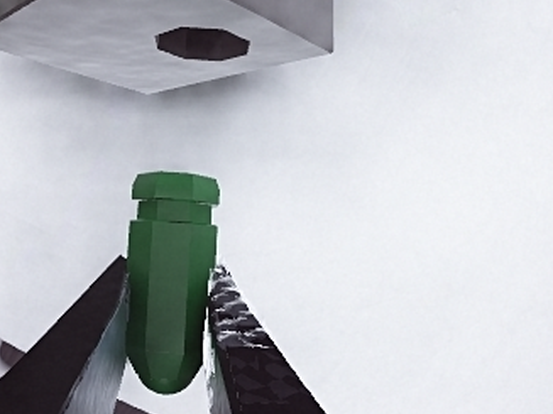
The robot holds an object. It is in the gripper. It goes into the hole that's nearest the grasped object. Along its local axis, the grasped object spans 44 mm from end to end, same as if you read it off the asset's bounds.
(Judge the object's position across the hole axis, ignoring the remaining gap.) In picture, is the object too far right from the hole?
No
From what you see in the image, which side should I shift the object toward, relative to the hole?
The right
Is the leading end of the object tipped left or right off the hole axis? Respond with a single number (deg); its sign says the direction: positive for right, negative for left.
0
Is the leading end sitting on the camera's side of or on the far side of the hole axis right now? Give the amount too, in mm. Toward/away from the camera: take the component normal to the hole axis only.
8.9 mm to the far side
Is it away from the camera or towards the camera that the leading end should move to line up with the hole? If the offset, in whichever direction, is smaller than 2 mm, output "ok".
Towards
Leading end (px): x=177, y=177
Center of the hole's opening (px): x=202, y=45
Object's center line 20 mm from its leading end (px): x=171, y=277
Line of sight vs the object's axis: 82°
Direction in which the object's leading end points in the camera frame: [0.05, -0.97, 0.24]
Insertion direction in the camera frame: [0.05, -0.97, 0.22]
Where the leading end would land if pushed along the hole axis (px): x=186, y=58
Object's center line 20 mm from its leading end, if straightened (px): x=171, y=277
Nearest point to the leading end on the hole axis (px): x=193, y=173
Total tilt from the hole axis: 1°
